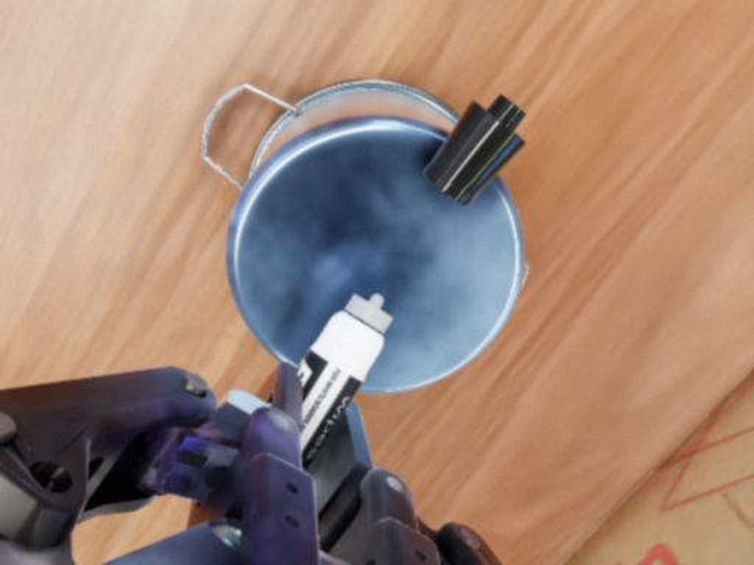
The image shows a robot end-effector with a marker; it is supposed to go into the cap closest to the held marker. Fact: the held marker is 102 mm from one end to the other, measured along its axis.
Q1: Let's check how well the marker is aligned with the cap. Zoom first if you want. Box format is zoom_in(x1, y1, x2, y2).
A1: zoom_in(200, 60, 600, 460)
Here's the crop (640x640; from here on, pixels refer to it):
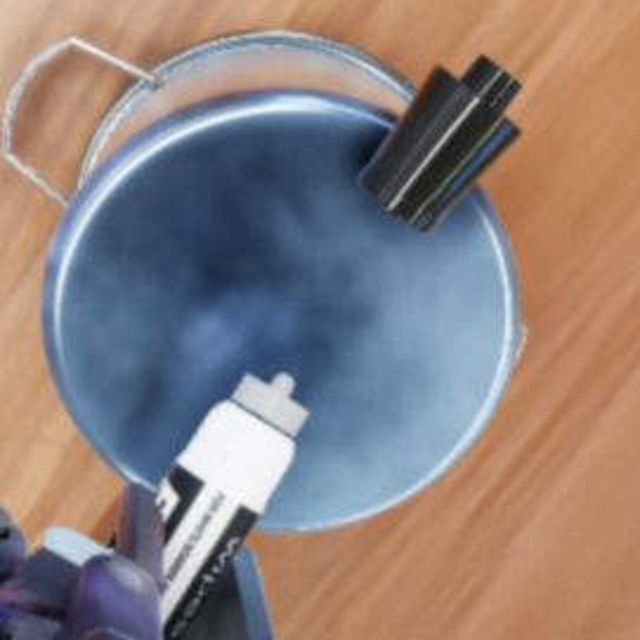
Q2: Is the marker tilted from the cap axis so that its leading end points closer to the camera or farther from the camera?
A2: Farther
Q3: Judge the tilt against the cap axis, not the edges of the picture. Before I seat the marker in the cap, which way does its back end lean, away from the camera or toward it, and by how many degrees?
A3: Toward the camera, by 21 degrees.
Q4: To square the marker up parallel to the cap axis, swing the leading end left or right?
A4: Right
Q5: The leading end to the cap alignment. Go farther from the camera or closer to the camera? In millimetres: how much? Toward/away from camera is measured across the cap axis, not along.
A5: Unclear from this view: probably between 4 mm farther and 16 mm farther. I'd look again from closer, or from another side.
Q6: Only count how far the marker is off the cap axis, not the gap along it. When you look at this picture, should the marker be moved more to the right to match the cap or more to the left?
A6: left
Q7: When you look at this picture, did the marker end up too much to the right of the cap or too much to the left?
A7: right
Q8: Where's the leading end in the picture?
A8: (289, 375)
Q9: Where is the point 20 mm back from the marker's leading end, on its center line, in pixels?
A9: (228, 472)
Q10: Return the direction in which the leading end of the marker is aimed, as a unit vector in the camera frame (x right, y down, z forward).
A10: [0.53, -0.84, 0.07]
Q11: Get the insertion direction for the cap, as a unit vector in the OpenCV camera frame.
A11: [0.60, -0.75, -0.30]
